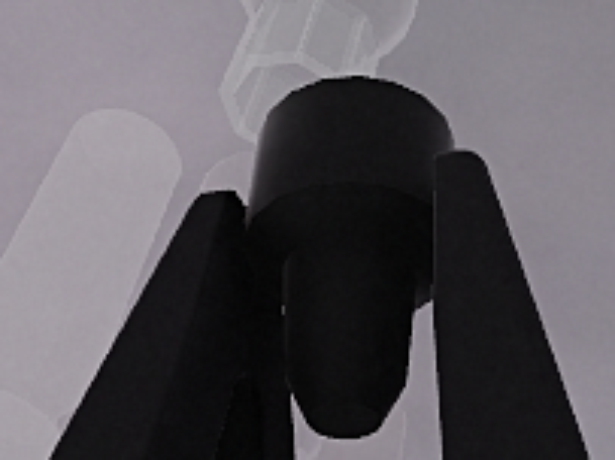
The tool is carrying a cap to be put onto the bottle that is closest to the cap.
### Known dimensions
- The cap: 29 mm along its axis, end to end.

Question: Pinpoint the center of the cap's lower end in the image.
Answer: (356, 150)
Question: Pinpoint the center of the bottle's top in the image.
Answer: (289, 108)
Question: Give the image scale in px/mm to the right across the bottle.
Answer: 10.5
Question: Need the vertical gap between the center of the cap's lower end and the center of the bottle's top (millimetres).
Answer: 3 mm
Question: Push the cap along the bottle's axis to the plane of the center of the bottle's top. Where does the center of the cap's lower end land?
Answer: (360, 132)
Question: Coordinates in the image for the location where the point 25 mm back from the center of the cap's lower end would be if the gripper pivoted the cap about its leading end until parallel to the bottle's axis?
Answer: (307, 371)
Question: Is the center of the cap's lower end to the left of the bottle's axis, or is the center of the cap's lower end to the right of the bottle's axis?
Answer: Right
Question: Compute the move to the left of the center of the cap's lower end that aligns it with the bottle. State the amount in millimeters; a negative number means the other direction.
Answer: 7
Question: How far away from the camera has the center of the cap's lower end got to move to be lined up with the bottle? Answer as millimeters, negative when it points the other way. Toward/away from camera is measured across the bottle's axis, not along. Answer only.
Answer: -1
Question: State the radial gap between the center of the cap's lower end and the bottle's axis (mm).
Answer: 7 mm
